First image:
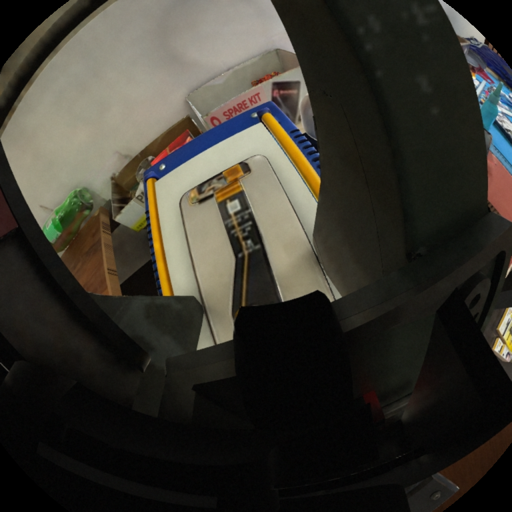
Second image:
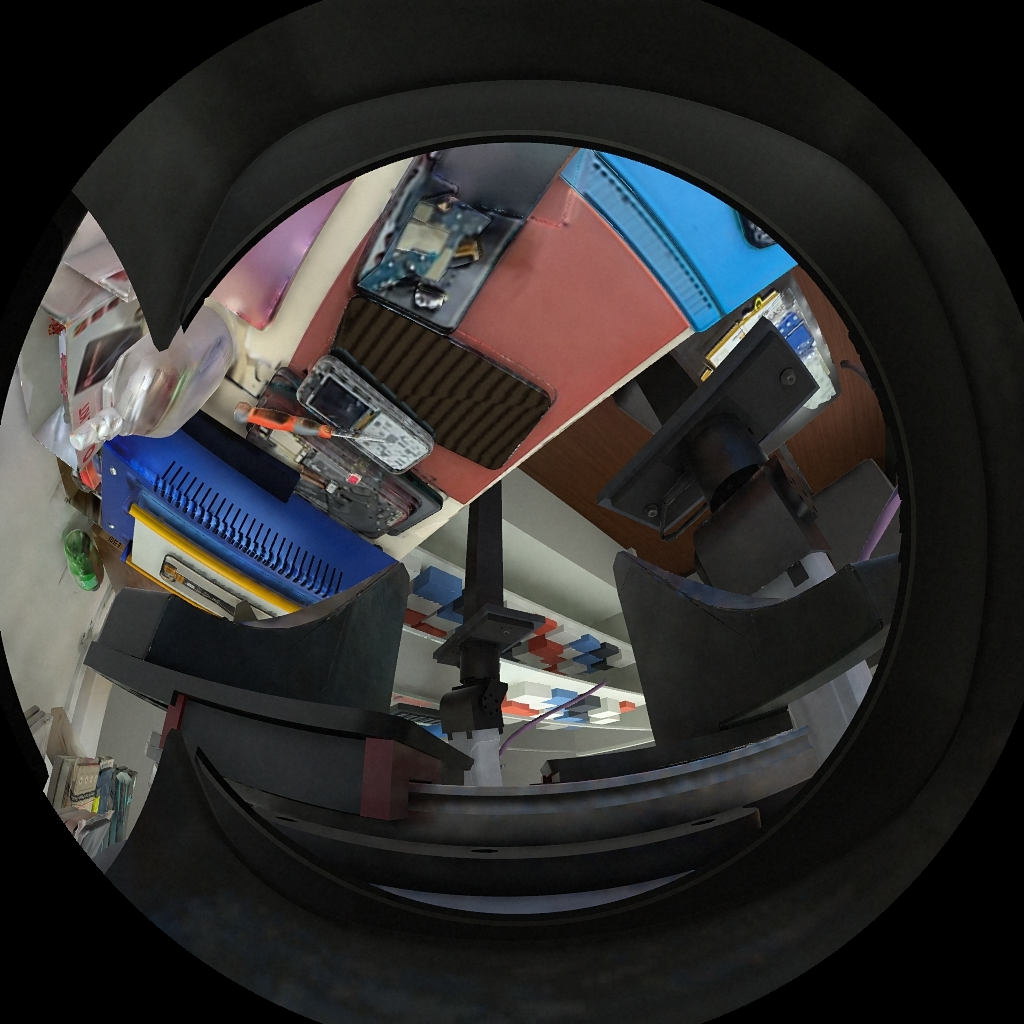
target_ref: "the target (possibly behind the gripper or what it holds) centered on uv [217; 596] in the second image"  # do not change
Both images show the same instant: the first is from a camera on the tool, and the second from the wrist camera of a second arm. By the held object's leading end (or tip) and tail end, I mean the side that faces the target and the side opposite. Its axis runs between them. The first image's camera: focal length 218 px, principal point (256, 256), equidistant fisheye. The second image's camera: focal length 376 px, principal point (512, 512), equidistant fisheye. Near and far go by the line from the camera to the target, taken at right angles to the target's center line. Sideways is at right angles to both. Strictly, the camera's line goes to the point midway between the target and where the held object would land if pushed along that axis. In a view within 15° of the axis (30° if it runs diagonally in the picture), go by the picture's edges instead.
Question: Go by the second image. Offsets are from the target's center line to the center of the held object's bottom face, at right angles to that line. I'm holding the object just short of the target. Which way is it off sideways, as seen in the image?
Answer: Right.
